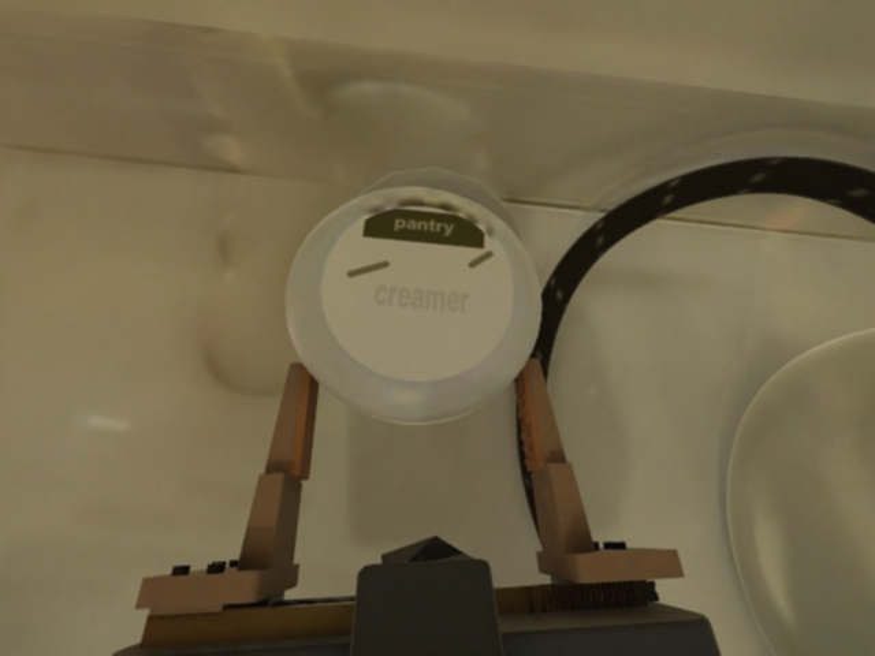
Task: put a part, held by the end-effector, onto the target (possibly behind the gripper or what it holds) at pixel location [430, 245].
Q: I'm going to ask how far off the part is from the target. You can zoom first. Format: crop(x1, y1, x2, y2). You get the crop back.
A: crop(120, 40, 630, 550)
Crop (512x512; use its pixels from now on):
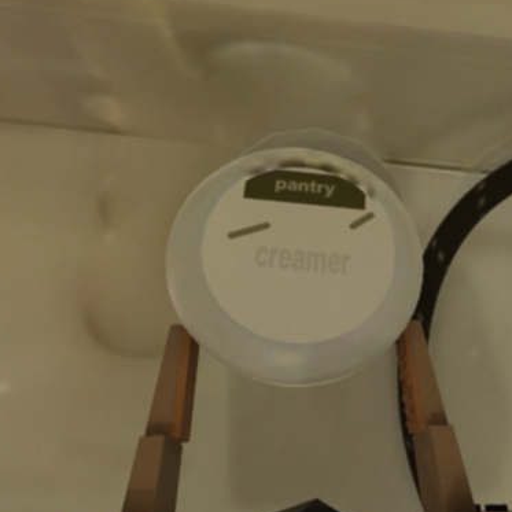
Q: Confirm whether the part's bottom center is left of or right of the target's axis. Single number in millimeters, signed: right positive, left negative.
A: -3.5
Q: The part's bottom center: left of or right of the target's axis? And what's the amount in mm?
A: Left, 3.5 mm
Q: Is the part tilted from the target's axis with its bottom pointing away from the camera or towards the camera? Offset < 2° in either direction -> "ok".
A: ok
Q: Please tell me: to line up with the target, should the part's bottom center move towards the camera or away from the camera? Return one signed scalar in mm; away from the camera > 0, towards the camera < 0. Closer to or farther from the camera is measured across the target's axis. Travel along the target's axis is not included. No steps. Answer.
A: 31.0
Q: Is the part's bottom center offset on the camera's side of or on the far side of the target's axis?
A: Camera's side
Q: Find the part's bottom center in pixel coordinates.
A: x=298, y=268
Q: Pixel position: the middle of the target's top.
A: x=310, y=206
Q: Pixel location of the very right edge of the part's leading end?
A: x=413, y=276
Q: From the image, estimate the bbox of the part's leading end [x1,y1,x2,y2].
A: [178, 169, 412, 387]
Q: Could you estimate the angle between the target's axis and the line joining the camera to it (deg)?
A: 30°
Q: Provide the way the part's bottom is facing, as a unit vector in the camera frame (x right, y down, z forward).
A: [-0.06, 0.30, 0.95]
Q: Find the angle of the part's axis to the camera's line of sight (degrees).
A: 21°
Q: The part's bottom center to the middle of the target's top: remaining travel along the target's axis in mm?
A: 6.5 mm
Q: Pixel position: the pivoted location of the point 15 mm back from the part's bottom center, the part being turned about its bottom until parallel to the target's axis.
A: x=298, y=252
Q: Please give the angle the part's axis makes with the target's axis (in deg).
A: 1°
